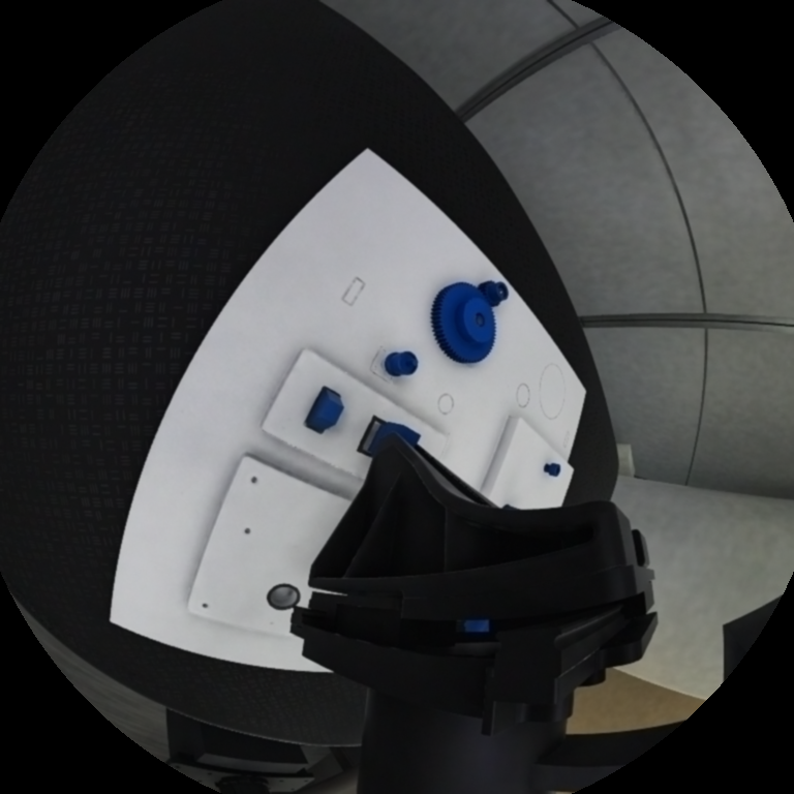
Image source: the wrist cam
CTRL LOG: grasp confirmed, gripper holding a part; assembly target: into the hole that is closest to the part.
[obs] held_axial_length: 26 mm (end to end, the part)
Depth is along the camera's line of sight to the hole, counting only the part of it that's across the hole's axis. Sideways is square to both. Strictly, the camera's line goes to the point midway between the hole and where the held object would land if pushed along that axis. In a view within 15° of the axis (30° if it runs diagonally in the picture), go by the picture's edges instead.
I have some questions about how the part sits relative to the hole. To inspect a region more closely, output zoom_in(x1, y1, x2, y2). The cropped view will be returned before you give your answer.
zoom_in(310, 380, 420, 490)
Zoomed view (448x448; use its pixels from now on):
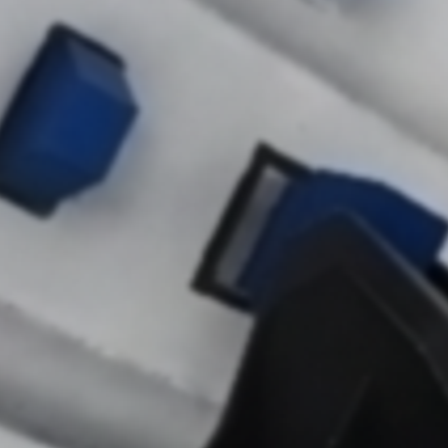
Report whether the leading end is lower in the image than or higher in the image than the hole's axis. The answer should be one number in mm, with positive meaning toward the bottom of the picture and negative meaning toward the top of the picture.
+0.8
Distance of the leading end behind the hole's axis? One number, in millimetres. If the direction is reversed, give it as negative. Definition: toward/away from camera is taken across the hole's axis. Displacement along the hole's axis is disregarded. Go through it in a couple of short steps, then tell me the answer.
Leading end at [282, 246], hole at [266, 235]
Gap along the axis ≈ 9.4 mm
Pushed straight in, it lands at [251, 236]
Its miss has a component of 13.2 px toward the viewer
Scale that way ≈ 6.02 px/mm
Offset = 13.2 / 6.02 = 2.2 mm
Answer: -2.2
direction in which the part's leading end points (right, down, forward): [-0.50, -0.03, 0.87]
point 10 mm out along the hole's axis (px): [299, 246]
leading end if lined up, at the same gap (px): [297, 245]
